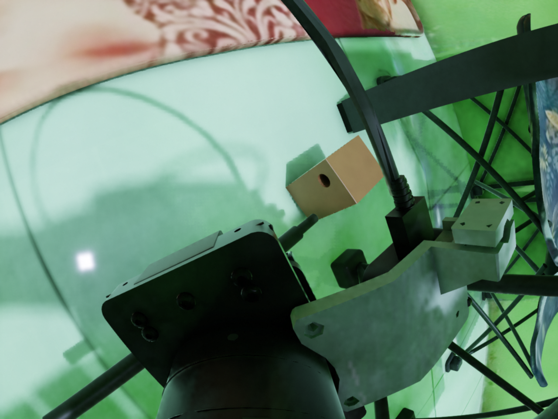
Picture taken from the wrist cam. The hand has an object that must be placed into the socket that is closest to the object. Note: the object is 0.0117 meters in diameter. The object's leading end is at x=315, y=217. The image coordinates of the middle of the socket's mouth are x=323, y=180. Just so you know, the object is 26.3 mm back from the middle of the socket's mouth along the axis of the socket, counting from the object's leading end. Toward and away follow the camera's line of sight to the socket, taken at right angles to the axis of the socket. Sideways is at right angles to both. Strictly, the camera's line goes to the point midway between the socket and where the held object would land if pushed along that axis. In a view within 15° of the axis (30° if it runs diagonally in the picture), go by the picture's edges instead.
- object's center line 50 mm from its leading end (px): x=273, y=252
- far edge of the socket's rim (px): x=320, y=184
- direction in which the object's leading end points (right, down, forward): [0.66, -0.48, 0.58]
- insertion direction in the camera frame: [0.69, -0.54, 0.49]
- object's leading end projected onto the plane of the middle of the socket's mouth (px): x=334, y=200
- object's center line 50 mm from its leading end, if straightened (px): x=271, y=255

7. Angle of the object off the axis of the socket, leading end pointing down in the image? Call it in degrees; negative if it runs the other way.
1

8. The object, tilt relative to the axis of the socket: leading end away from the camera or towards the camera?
away

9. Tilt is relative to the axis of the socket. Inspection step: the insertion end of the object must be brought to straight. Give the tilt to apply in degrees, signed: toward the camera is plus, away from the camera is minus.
6°
